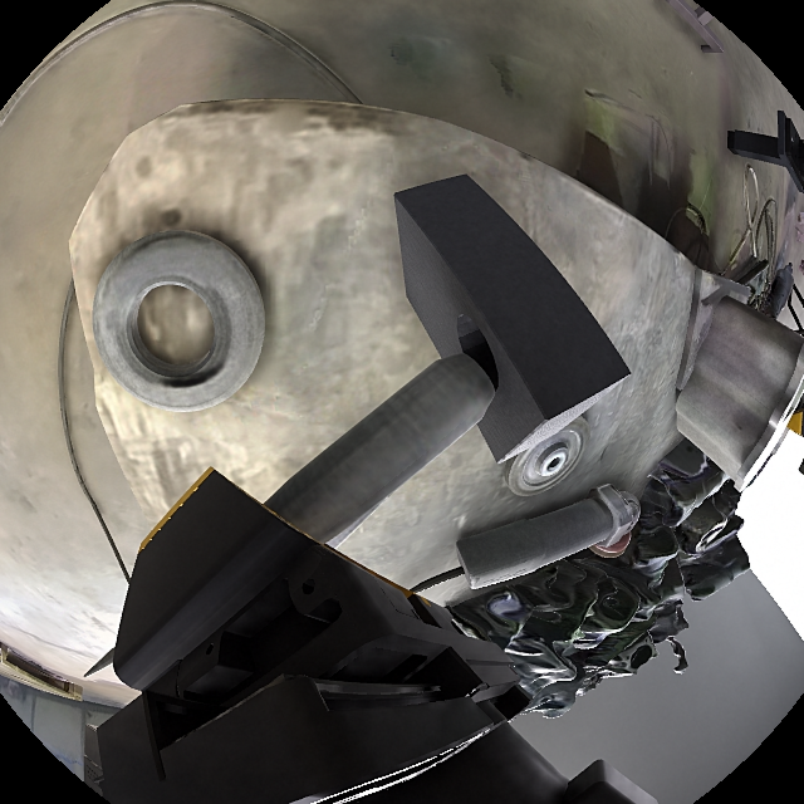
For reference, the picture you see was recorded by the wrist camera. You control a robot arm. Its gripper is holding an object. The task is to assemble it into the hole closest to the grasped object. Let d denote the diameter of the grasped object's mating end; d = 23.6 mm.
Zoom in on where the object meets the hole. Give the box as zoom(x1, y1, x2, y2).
zoom(240, 250, 590, 600)
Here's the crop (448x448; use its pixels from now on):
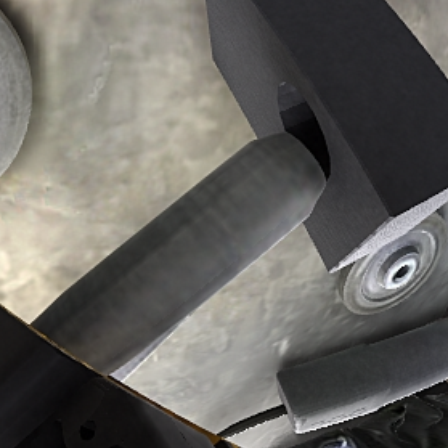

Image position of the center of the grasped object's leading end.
[302, 159]

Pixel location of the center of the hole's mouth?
[302, 132]

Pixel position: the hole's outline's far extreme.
[288, 140]

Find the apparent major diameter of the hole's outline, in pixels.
109

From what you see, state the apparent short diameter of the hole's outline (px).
34

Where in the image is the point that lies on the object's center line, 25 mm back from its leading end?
[226, 222]

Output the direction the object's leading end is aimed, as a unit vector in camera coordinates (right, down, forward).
[0.77, -0.63, 0.08]

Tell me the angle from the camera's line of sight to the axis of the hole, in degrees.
72

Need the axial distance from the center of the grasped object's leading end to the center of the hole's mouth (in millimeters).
4.9

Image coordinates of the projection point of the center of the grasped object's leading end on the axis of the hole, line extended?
[286, 139]

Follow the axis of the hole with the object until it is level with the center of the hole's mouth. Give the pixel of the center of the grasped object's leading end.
[318, 151]

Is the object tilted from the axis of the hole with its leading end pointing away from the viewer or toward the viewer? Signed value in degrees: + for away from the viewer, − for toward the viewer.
1

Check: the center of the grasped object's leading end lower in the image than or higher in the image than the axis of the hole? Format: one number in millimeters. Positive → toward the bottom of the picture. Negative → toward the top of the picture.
6.3

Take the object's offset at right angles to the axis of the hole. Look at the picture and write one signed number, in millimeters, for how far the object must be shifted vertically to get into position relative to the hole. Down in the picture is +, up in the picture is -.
-6.3 mm

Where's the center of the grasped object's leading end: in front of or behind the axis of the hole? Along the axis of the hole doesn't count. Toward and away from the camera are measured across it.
In front

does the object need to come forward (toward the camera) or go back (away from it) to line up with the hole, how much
back, 5.9 mm

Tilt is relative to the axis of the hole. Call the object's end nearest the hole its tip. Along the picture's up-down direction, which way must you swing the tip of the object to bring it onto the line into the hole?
Downward

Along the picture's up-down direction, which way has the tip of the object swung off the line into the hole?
Upward
